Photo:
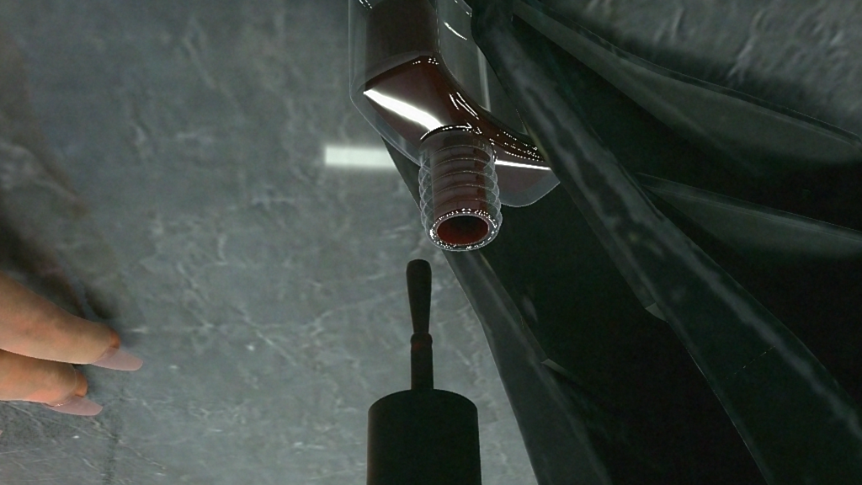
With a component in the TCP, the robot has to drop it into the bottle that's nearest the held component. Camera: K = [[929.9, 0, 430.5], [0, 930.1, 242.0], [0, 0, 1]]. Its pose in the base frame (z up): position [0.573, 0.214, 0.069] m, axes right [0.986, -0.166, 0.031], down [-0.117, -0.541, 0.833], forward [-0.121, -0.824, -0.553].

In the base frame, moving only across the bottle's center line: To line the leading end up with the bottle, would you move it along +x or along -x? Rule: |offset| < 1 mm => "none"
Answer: +x

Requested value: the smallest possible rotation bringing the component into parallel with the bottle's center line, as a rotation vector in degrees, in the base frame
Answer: [2, 0, 0]

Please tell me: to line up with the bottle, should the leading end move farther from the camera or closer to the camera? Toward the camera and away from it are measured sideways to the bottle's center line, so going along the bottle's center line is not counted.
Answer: Closer

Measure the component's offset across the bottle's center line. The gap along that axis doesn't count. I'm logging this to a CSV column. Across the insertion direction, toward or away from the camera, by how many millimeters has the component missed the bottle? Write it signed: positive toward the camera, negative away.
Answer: -7.8

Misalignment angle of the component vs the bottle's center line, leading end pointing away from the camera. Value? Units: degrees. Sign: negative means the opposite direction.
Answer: +2

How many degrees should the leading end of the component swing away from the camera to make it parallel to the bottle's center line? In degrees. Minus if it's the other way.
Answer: -2

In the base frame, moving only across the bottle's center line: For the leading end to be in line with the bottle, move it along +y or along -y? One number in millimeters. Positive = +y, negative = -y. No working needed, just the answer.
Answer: +6.8

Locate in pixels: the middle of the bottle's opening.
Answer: (462, 230)

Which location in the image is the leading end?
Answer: (418, 263)

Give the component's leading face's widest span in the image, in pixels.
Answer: 25 px

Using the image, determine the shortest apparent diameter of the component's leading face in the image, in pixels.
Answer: 14 px

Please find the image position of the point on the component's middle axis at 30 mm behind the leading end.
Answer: (422, 448)

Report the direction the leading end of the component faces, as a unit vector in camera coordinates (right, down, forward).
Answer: [-0.02, -0.81, 0.59]

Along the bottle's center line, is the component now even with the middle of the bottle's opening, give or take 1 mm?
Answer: Yes

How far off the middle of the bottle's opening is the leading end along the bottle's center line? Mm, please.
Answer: 0.4 mm

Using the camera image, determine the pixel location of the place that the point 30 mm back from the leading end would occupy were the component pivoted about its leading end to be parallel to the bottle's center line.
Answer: (423, 451)

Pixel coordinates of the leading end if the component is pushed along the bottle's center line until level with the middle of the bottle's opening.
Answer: (418, 261)

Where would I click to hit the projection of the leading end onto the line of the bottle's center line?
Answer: (462, 232)

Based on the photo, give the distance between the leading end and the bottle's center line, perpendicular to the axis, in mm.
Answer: 10.4 mm
